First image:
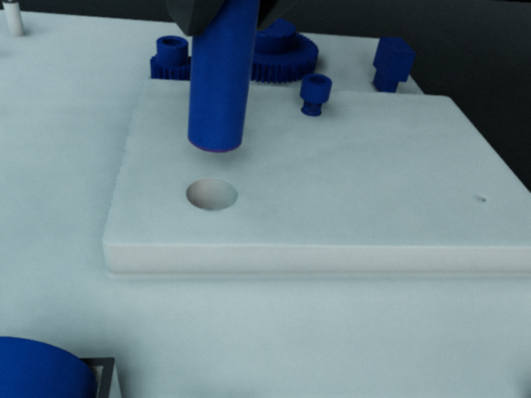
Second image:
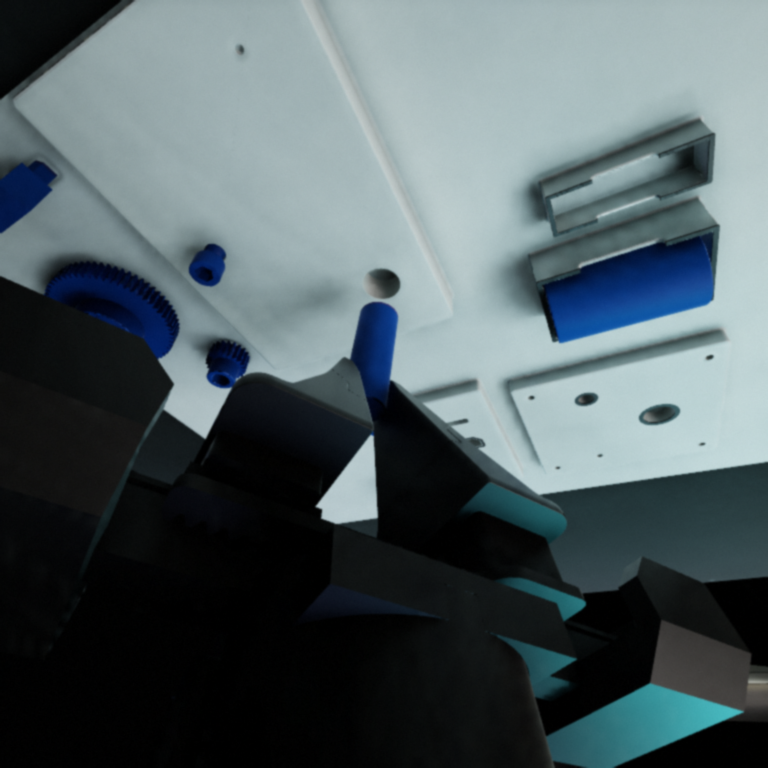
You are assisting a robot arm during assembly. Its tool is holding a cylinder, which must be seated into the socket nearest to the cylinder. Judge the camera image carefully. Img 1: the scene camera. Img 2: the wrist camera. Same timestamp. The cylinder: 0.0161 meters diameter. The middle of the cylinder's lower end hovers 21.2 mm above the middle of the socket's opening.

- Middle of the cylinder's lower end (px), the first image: (214, 139)
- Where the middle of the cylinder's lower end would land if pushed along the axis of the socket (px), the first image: (212, 193)
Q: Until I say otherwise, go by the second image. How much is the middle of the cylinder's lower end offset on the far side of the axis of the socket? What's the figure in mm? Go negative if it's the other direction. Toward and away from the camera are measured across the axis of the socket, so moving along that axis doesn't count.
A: -0.2
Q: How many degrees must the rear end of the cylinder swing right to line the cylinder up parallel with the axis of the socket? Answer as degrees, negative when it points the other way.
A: 3
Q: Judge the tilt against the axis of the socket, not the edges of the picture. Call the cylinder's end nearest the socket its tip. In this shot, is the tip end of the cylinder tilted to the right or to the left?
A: It's tilted to the right.
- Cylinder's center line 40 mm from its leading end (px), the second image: (366, 389)
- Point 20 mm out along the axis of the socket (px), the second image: (378, 314)
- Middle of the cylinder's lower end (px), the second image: (379, 316)
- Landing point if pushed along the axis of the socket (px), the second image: (382, 284)
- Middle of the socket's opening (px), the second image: (381, 284)
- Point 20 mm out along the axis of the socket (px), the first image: (214, 141)
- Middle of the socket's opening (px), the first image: (212, 193)
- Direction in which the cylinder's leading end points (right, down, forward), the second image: [0.11, -0.76, 0.64]
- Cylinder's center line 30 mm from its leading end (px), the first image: (223, 38)
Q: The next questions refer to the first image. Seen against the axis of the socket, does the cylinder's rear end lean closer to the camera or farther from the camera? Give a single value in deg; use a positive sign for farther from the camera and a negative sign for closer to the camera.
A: 3
